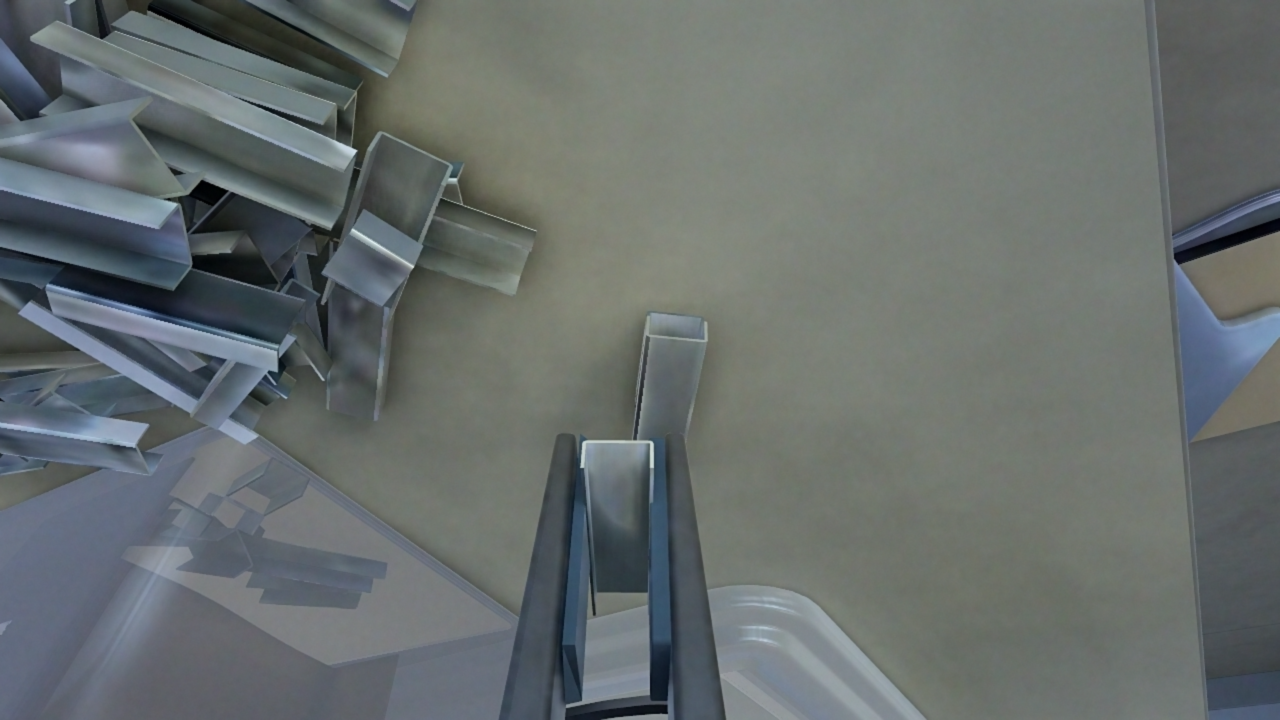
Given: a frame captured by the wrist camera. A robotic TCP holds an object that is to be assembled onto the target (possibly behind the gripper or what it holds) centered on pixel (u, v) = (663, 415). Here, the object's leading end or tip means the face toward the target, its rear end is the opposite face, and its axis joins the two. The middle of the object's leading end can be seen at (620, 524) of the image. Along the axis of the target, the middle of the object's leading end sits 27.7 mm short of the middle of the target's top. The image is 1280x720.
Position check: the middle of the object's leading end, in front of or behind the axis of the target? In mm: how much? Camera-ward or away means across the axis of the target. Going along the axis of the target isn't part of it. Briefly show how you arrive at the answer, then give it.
Leading end at (620, 524), target at (663, 415)
Gap along the axis ≈ 27.7 mm
Pushed straight on, it lands at (629, 418)
Its miss has a component of 4.5 px away from the viewer
Scale that way ≈ 2.82 px/mm
Offset = 4.5 / 2.82 = 1.6 mm
Final answer: 1.6 mm behind
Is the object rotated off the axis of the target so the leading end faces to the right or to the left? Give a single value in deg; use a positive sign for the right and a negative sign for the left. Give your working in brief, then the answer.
Leading end at (620, 524)
10 mm back along its center line: (619, 567)
If it were straight, that would be at (616, 569)
The difference has a component of 2.7 px to the right
At about 5.22 px/mm, that's 2.7 / 5.22 = 0.5 mm
Its rear end leans asin(0.5 / 10) = 3° that way, so its leading end points to the left
Final answer: -3
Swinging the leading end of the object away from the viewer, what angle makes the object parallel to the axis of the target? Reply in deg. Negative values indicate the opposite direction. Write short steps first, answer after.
If it were straight, the object would be seen about 59° from end-on
It's seen about 55° from end-on
Its rear end leans 59 - 55 = 4° toward the viewer, so its leading end points away from the viewer
Final answer: -4
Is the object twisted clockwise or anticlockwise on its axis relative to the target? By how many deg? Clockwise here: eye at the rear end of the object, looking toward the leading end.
5° anticlockwise
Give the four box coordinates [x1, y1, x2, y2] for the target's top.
[627, 335, 708, 480]
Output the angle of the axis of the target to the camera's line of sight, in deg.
50
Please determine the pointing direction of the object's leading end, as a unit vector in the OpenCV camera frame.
[0.00, -0.67, 0.74]
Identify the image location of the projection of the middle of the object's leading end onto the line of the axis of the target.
(659, 522)
